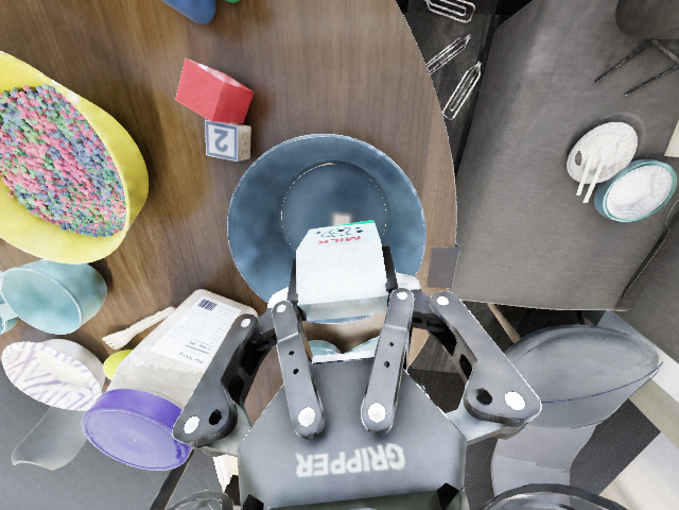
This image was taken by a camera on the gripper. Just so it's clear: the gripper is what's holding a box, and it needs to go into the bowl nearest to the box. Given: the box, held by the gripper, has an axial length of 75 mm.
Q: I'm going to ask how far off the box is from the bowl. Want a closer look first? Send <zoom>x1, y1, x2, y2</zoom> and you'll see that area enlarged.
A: <zoom>190, 10, 560, 380</zoom>
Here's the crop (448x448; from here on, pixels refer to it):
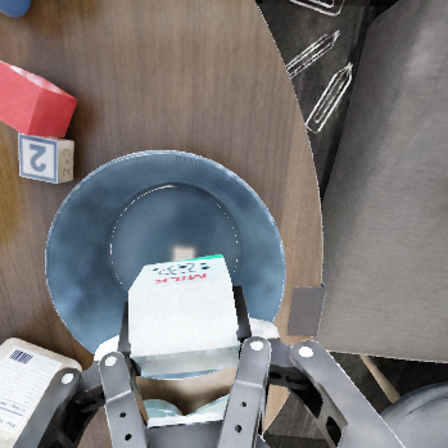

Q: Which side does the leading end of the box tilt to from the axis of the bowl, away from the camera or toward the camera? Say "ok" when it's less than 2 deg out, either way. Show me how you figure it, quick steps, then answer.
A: Leading end at [188, 295]
50 mm back along its center line: [185, 327]
If it were straight, that would be at [182, 334]
The difference has a component of 7.7 px toward the camera
At about 1.6 px/mm, that's 7.7 / 1.6 = 4.8 mm
Its back end leans asin(4.8 / 50) = 6° that way, so its leading end points away from the camera
Answer: away

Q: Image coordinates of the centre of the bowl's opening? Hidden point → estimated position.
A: [162, 283]

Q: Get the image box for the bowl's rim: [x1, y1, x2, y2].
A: [48, 155, 281, 377]

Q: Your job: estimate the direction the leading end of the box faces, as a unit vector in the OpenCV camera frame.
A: [0.06, -0.35, 0.94]

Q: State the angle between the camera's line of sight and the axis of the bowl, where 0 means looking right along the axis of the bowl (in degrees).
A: 25 deg

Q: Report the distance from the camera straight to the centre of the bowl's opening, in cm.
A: 22.8 cm

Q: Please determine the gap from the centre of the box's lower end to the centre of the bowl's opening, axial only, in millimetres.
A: 13.5 mm

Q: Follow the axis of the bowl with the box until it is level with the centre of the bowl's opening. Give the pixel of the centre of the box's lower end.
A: [189, 287]
